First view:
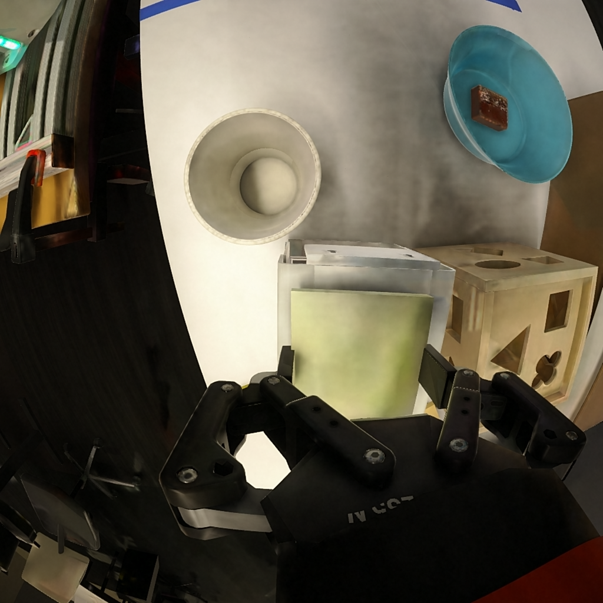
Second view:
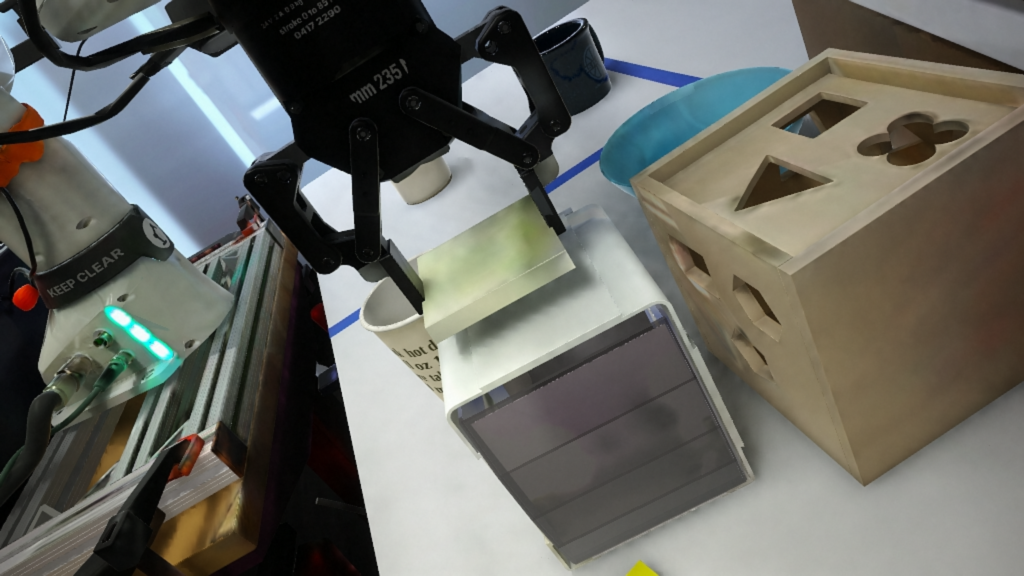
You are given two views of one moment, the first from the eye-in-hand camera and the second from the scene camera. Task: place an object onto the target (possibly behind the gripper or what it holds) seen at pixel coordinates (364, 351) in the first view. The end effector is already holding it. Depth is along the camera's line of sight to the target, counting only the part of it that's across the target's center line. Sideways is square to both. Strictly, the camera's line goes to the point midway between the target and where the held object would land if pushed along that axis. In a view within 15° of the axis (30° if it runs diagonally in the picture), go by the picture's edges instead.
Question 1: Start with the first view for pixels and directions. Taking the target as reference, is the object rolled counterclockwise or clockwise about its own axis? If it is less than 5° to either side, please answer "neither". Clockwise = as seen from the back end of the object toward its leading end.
neither

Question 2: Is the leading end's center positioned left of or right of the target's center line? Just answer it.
Left

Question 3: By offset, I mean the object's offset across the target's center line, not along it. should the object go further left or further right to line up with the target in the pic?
further right

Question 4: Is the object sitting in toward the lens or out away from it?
in

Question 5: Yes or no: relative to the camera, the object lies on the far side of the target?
No

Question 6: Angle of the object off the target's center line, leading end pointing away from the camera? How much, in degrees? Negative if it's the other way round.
2
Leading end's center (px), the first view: (357, 357)
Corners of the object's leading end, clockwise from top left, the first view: (291, 287), (427, 289), (406, 409), (292, 413)
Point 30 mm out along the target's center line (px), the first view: (375, 376)
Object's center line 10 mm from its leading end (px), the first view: (360, 365)
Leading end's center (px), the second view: (492, 270)
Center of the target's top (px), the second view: (522, 289)
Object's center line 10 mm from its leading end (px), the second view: (483, 255)
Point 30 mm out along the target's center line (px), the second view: (494, 244)
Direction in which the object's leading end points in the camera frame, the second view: [0.48, 0.74, 0.48]
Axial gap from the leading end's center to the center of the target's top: 16 mm
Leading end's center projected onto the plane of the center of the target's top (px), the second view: (506, 292)
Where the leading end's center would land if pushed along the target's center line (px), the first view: (352, 345)
